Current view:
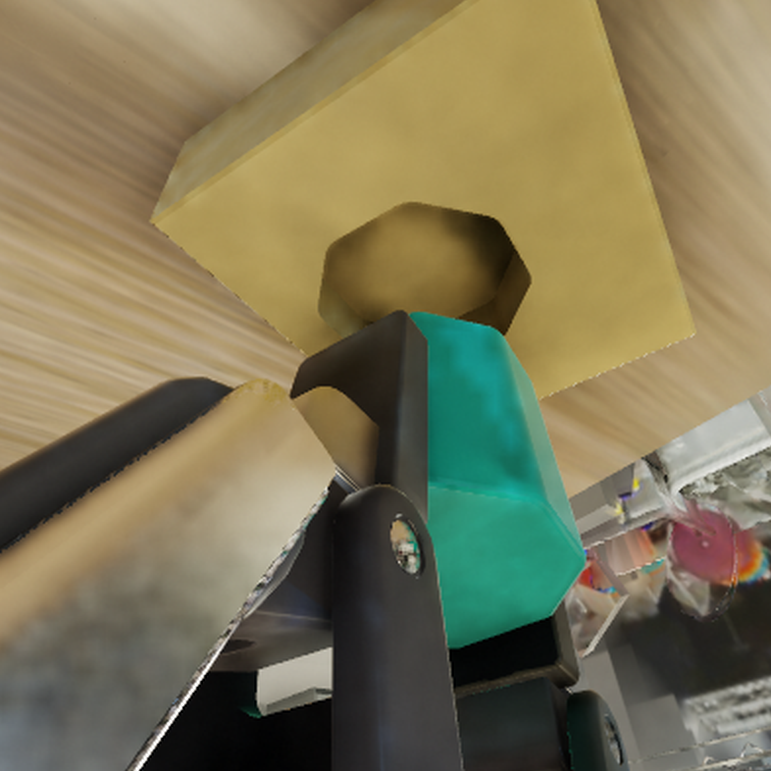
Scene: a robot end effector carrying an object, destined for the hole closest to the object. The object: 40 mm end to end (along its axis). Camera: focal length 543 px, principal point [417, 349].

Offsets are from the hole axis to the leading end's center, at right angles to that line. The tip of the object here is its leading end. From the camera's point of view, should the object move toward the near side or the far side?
Toward the near side.

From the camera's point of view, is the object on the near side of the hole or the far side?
The far side.

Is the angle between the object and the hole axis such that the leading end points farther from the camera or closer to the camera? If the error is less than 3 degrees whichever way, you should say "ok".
Farther

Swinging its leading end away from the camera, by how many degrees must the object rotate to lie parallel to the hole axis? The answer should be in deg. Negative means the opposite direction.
-12

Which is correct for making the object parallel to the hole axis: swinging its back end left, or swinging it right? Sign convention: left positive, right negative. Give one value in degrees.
-3

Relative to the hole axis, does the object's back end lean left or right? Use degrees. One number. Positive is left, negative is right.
3
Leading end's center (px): [431, 395]
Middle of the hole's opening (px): [424, 296]
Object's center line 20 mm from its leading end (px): [435, 471]
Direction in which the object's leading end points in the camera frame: [-0.01, -0.57, 0.82]
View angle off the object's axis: 40 degrees
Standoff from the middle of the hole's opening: 10.0 mm
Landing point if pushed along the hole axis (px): [426, 358]
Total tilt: 12 degrees
